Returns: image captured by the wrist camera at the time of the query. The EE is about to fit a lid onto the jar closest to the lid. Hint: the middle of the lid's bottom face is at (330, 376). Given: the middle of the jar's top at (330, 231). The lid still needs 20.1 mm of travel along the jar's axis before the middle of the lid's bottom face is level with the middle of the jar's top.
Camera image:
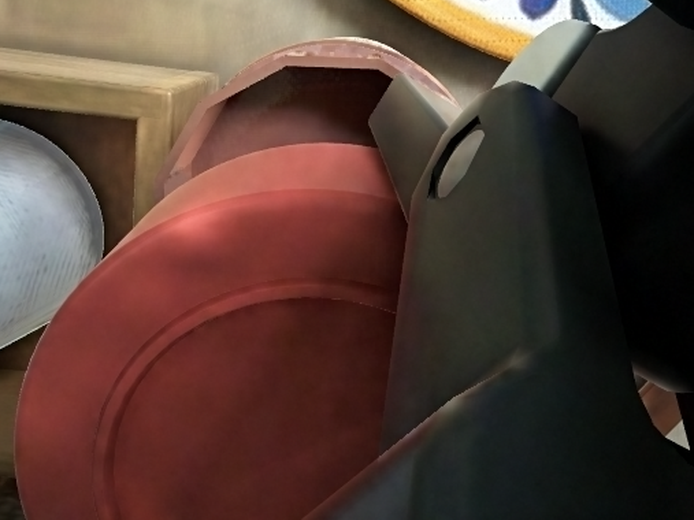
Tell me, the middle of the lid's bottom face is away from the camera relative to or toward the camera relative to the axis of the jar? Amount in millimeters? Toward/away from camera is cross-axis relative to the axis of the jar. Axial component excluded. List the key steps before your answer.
Leading end at (330, 376), jar at (330, 231)
Gap along the axis ≈ 20.1 mm
Pushed straight on, it lands at (338, 309)
Its miss has a component of 76.7 px away from the camera
Scale that way ≈ 6.58 px/mm
Offset = 76.7 / 6.58 = 11.7 mm
Answer: 11.7 mm away

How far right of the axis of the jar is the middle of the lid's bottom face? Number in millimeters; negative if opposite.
2.6

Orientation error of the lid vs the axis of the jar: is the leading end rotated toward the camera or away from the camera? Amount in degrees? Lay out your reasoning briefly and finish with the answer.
Leading end at (330, 376)
20 mm back along its center line: (316, 486)
If it were straight, that would be at (319, 483)
The difference has a component of 3.4 px away from the camera
At about 9.64 px/mm, that's 3.4 / 9.64 = 0.4 mm
Its tail end leans asin(0.4 / 20) = 1° that way, so its leading end points toward the camera
Answer: 1° toward
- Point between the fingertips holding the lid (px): (324, 317)
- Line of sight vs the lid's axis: 29°
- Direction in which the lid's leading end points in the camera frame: [-0.04, -0.25, 0.97]
